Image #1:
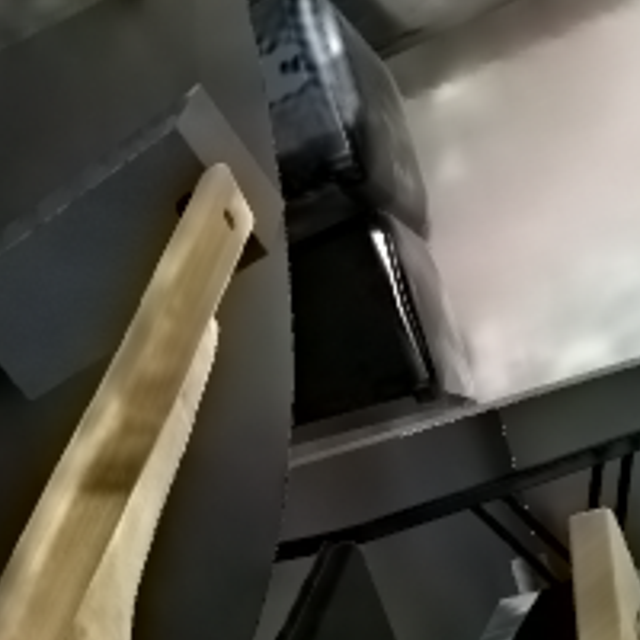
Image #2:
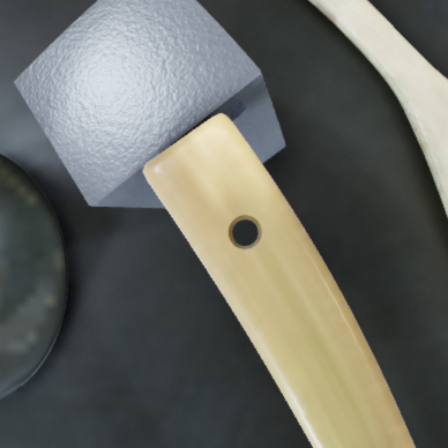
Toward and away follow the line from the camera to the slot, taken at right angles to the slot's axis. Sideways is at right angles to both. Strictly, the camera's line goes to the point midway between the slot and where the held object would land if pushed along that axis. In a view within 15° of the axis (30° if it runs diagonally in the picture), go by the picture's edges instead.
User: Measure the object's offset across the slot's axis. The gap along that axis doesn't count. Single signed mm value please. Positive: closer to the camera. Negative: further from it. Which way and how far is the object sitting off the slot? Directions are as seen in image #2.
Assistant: 9.6

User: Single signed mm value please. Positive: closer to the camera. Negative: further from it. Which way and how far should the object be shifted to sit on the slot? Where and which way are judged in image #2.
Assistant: -9.6

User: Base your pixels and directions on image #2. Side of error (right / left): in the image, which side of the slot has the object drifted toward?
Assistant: Left

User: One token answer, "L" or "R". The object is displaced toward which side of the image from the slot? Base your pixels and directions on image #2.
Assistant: L

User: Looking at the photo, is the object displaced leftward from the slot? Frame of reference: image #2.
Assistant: Yes
